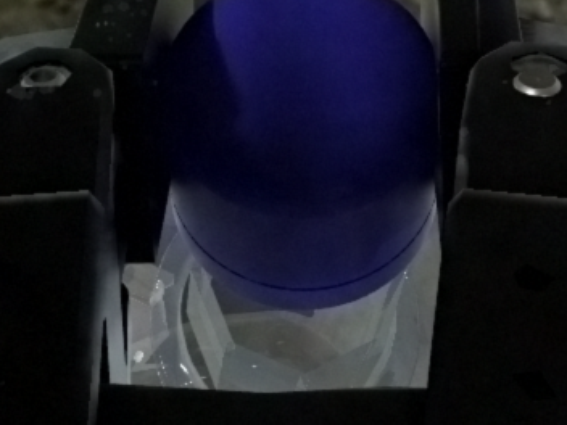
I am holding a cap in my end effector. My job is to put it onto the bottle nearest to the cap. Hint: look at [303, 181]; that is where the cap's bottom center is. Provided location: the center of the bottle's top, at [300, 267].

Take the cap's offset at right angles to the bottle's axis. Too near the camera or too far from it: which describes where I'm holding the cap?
Too far from it.
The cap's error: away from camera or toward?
Away from the camera.
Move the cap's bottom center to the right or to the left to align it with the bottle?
Right
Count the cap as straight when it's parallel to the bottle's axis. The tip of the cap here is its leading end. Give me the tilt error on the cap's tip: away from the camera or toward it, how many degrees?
Toward the camera, 12°
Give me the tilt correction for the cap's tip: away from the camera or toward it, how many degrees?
Away from the camera, 12°
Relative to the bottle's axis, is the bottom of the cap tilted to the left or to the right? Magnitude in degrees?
Right, 10 deg
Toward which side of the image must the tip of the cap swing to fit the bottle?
Left
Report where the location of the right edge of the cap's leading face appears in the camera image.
[435, 213]
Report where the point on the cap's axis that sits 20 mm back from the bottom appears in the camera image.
[301, 67]
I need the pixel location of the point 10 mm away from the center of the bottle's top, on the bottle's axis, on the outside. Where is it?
[309, 239]
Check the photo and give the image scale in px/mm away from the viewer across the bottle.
9.5
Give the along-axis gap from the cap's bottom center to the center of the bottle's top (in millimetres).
5.6 mm
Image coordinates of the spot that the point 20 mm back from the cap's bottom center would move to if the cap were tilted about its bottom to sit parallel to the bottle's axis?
[322, 112]
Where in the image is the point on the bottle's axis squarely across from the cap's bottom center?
[305, 251]
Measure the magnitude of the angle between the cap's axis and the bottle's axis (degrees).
15 deg
